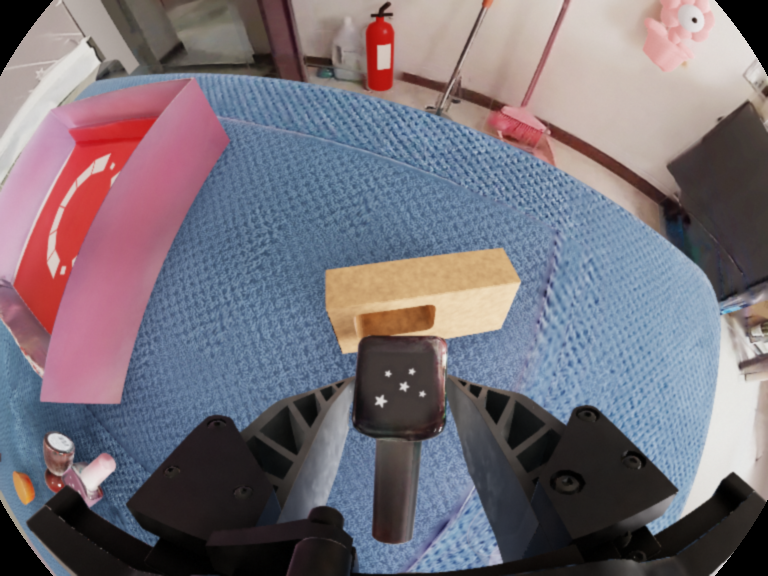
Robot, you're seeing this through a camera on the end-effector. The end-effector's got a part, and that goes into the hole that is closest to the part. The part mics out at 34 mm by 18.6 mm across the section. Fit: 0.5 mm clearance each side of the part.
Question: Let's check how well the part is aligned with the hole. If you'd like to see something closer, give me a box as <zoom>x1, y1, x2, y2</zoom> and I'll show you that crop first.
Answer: <zoom>210, 136, 650, 576</zoom>
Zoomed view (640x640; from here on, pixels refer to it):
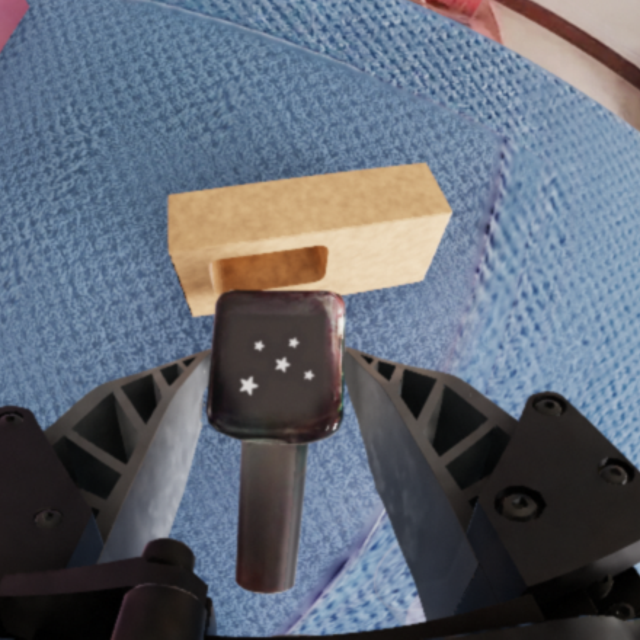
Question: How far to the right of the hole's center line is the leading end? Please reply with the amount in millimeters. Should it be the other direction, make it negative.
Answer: 2.2
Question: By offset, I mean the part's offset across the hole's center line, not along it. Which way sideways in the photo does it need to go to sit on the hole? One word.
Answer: left
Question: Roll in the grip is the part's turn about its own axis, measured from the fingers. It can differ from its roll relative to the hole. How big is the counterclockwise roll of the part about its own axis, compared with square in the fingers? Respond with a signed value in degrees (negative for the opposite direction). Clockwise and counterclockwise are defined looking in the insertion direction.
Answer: 8
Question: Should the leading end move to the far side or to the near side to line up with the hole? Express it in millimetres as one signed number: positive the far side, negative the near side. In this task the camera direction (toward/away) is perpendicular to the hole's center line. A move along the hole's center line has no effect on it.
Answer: 4.2
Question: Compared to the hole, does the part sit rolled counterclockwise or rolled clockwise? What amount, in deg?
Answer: 8° counterclockwise
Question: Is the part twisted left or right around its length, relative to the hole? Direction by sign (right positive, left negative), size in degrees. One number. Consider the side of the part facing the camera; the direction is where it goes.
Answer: -8
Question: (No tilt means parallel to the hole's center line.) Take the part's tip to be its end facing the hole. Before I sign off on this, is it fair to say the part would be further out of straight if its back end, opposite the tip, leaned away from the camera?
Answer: Yes
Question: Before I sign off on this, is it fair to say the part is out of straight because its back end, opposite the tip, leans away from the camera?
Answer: Yes
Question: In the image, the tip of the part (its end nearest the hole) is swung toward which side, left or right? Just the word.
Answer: right
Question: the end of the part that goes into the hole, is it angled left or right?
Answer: right
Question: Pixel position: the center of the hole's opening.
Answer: [269, 271]
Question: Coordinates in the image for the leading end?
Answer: [282, 299]
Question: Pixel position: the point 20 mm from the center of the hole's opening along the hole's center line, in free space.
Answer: [280, 331]
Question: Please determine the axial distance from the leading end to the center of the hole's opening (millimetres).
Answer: 12.4
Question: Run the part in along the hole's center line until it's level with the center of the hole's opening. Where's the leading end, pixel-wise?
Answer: [275, 262]
